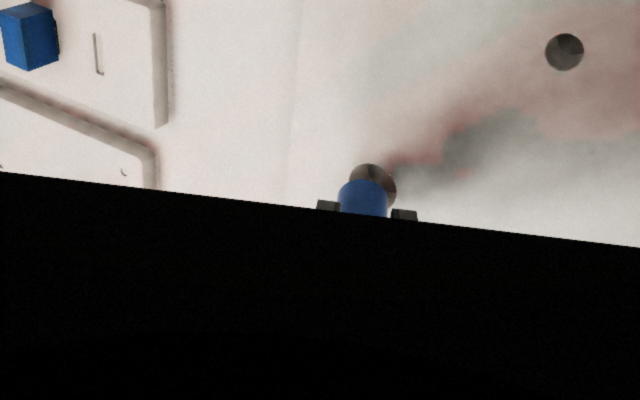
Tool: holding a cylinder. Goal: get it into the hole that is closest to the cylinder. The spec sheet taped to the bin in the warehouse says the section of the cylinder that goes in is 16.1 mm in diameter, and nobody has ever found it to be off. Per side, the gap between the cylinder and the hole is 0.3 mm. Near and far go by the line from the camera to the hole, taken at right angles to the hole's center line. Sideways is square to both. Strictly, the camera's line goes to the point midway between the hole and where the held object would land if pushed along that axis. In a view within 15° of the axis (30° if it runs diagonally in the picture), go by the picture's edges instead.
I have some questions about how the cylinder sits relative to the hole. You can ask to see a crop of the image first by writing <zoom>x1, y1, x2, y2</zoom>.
<zoom>310, 140, 410, 240</zoom>
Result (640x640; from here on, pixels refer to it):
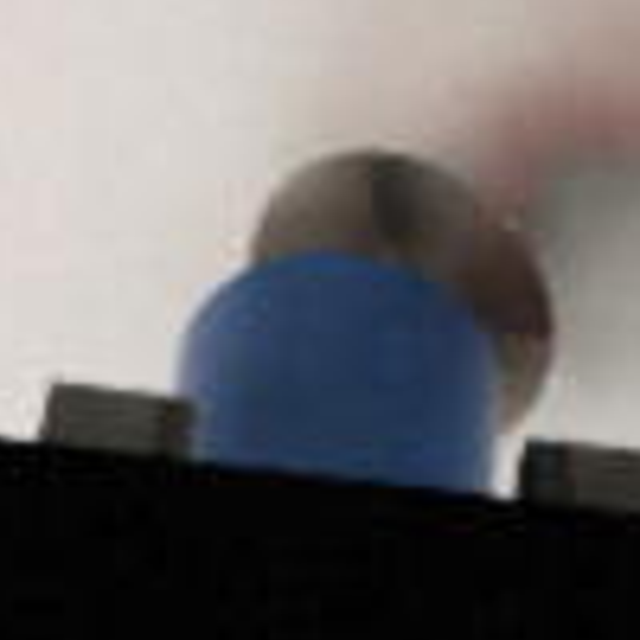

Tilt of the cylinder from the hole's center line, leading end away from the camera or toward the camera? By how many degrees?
Away, 6°

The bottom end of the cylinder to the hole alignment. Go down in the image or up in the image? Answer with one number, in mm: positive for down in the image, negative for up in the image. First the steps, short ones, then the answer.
Leading end at [337, 373], hole at [397, 305]
Gap along the axis ≈ 7.0 mm
Pushed straight in, it lands at [399, 312]
Its miss has a component of 6.2 px down in the image
Scale that way ≈ 19.9 px/mm
Offset = 6.2 / 19.9 = 0.3 mm
Final answer: -0.3

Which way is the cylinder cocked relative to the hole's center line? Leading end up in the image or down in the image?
Up
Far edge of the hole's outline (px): [304, 397]
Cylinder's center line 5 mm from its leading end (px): [331, 439]
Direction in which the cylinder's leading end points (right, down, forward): [0.11, -0.64, 0.76]
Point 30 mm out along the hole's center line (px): [107, 592]
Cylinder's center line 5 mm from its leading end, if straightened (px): [291, 419]
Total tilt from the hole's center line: 25°
